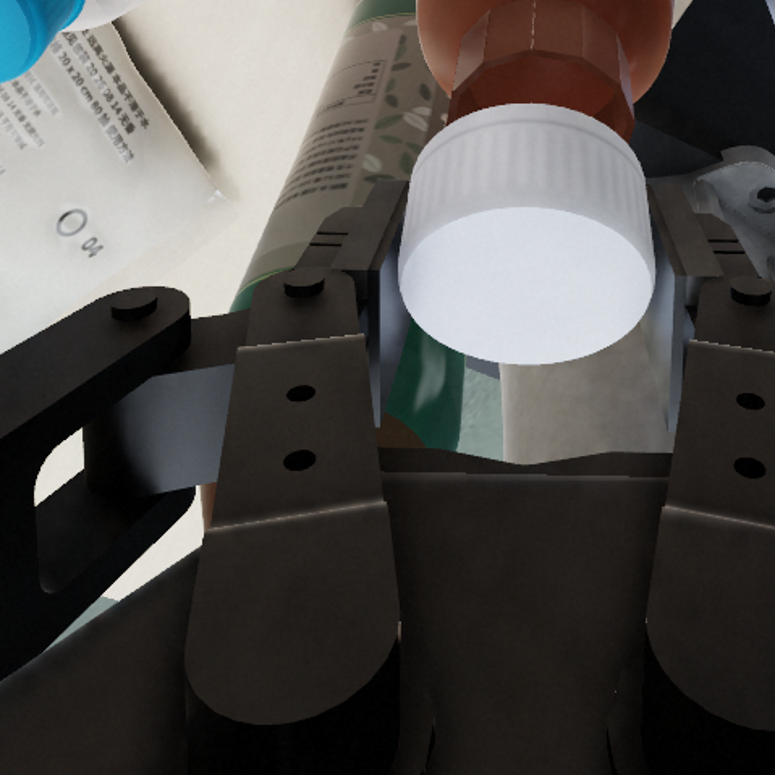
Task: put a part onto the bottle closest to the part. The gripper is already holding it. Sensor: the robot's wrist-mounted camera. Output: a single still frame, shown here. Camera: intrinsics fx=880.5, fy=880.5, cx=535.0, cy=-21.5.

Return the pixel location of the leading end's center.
(528, 185)
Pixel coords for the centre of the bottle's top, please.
(539, 127)
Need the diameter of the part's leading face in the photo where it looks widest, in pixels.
231
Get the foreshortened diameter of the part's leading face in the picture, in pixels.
161
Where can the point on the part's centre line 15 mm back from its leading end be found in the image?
(526, 259)
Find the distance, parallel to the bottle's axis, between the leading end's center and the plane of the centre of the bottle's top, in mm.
10.3 mm
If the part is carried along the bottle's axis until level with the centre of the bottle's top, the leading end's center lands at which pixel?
(530, 144)
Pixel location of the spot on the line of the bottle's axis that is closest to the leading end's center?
(537, 167)
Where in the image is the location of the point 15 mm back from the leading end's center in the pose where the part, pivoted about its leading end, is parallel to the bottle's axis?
(524, 254)
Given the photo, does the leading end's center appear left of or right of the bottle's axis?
left
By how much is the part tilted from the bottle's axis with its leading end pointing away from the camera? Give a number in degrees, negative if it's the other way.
-4.4
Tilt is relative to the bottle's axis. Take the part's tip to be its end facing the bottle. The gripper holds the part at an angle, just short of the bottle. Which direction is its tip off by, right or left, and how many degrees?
Left, 1.5 degrees
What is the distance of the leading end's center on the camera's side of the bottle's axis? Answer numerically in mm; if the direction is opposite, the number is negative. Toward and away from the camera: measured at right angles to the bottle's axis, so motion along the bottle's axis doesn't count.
-3.9
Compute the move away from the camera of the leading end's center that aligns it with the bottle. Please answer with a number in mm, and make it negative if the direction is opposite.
-3.9
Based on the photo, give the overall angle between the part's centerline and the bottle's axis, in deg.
4.6
